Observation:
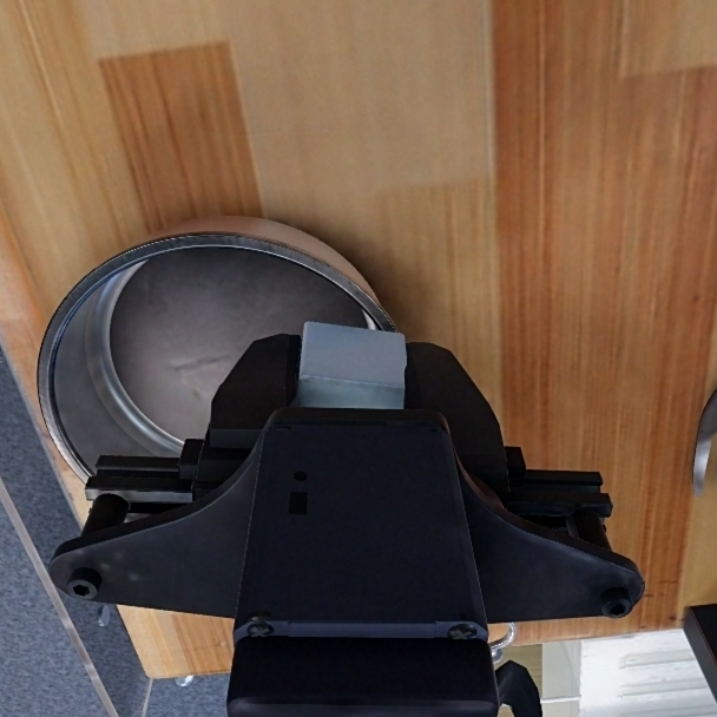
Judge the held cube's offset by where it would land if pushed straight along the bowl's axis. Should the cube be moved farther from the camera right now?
Yes
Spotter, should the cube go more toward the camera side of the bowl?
No
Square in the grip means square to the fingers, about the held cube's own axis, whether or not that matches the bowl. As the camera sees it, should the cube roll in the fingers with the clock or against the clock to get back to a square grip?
against the clock
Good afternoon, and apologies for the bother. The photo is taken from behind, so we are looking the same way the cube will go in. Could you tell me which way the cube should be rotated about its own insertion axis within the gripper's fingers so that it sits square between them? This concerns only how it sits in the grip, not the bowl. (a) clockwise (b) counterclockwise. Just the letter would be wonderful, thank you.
b
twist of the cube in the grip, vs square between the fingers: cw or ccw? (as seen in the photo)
cw
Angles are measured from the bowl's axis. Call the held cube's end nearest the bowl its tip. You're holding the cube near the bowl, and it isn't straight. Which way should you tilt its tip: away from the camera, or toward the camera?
away
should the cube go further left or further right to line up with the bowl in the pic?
further left
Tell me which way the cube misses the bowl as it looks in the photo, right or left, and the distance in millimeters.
Right, 27.9 millimeters
